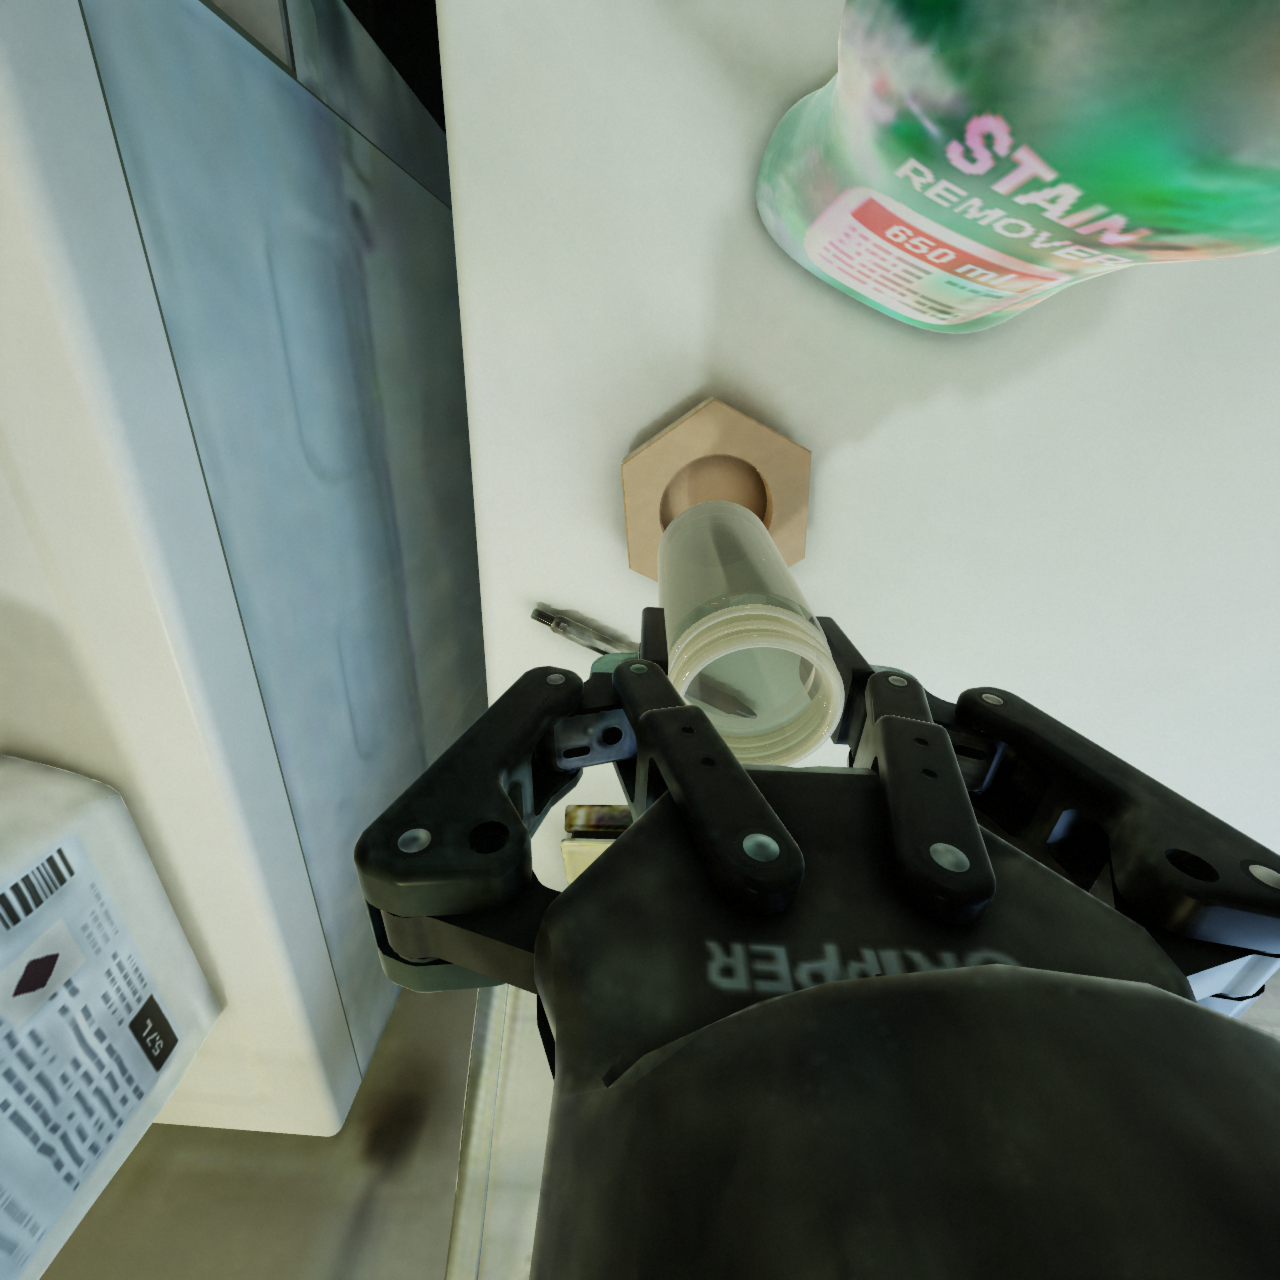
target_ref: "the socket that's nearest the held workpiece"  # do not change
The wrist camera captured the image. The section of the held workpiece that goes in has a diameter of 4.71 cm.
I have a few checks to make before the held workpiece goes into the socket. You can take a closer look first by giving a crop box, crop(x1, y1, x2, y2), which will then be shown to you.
crop(540, 460, 920, 840)
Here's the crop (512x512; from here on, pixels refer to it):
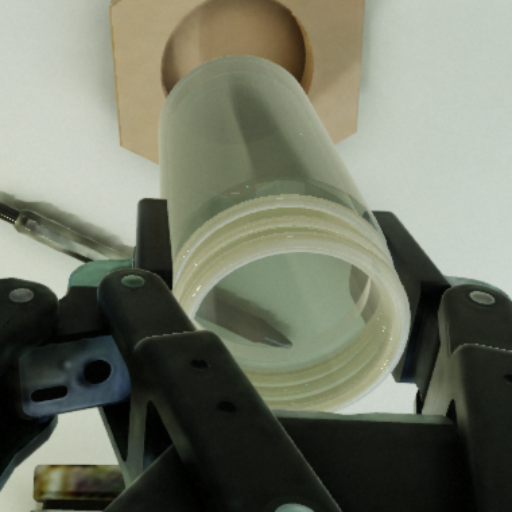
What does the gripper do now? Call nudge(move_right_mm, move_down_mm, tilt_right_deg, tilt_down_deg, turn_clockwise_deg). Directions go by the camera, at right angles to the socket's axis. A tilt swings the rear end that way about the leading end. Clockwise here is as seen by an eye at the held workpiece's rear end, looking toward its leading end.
nudge(3.1, -10.8, -1, -5, 0)
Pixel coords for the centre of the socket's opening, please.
(236, 71)
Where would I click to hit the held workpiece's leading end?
(233, 126)
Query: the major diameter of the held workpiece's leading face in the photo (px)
151
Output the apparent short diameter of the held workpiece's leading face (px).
137
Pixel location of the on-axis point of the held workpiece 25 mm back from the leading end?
(242, 159)
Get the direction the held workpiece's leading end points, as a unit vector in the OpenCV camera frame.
[0.02, -0.50, 0.86]
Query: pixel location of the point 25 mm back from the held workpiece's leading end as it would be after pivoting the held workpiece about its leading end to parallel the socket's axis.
(241, 152)
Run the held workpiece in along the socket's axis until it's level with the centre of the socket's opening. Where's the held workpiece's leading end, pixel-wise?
(226, 102)
